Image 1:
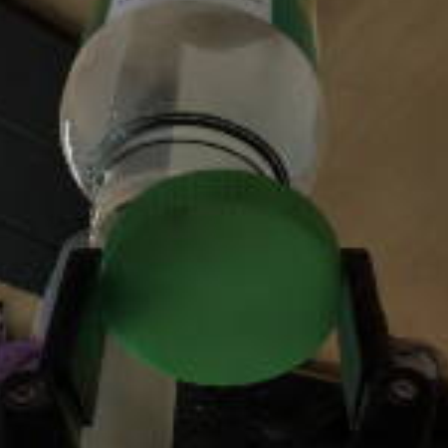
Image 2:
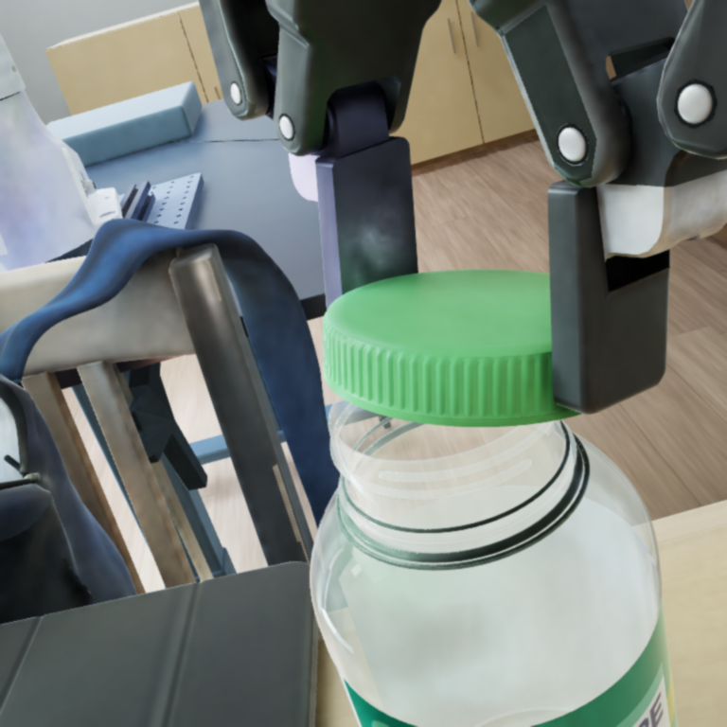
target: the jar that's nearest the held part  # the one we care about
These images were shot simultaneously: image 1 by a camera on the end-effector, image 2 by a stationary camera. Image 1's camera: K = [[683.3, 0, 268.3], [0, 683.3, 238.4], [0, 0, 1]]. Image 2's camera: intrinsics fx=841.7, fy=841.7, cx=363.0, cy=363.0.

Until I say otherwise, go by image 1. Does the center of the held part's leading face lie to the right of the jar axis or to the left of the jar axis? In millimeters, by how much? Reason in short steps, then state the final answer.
Leading end at (223, 272), jar at (183, 252)
Gap along the axis ≈ 8.7 mm
Pushed straight on, it lands at (224, 245)
Its miss has a component of 40.5 px right
Scale that way ≈ 3.87 px/mm
Offset = 40.5 / 3.87 = 10.5 mm
Answer: right, 10.5 mm

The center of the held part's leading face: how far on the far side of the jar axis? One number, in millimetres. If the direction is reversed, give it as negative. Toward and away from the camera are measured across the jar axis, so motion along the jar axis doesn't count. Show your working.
Image 1: leading end at (223, 272), jar at (183, 252)
Image 2: leading end at (475, 363), jar at (437, 394)
Let g be the gap along the axis, d the offset away from image 1's camera, and s the offset to the right in image 1
s ≈ 10.5 mm
In image 1 it looks 4.1 mm out along the axis: 0.78 g + 0.63 d - 0.02 s = 4.1
In image 2 it looks 4.0 mm out along the axis: 0.86 g - 0.26 d - 0.43 s = 4.0
Solving: g = 8.7 mm, d = -3.9 mm
Answer: -3.9

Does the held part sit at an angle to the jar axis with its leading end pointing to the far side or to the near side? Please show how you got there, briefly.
Leading end at (223, 272)
10 mm back along its center line: (222, 298)
If it were straight, that would be at (221, 305)
The difference has a component of 5.9 px to the near side
At about 2.4 px/mm, that's 5.9 / 2.4 = 2.5 mm
Its rear end leans asin(2.5 / 10) = 14° that way, so its leading end points to the far side
Answer: far side
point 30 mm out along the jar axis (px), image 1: (173, 352)
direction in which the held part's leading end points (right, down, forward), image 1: [-0.03, -0.58, 0.81]
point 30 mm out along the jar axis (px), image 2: (404, 263)
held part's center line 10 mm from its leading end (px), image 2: (475, 314)
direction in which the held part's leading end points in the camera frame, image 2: [0.04, 0.94, 0.34]
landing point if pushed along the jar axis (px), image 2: (483, 400)

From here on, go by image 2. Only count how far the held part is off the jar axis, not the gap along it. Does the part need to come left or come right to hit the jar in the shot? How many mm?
Left, 8.9 mm

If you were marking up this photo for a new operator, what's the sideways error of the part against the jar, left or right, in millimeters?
Right, 8.9 mm
